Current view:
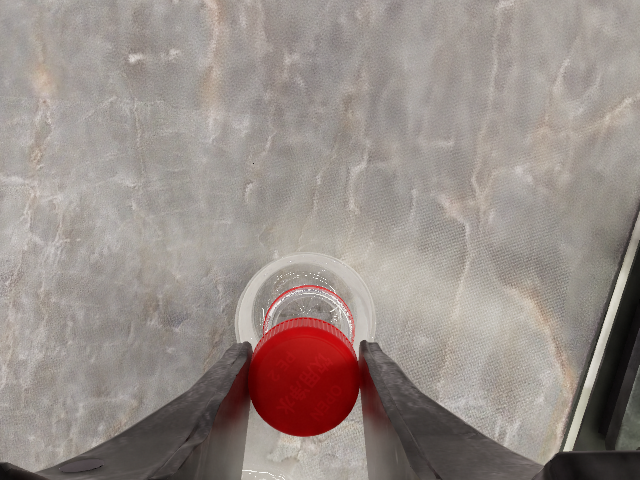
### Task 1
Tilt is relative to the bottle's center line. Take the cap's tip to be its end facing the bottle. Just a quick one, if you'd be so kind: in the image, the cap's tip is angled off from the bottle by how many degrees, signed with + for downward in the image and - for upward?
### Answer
-9°

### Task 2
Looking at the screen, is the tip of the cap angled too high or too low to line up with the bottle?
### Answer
Too high

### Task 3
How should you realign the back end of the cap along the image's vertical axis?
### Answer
Tilt it up

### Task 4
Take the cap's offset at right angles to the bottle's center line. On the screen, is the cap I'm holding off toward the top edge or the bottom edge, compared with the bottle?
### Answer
bottom

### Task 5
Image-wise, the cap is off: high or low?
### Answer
Low

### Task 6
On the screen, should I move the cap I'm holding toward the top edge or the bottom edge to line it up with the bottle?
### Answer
top

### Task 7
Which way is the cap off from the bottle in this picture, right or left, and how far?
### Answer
Left, 1.6 mm
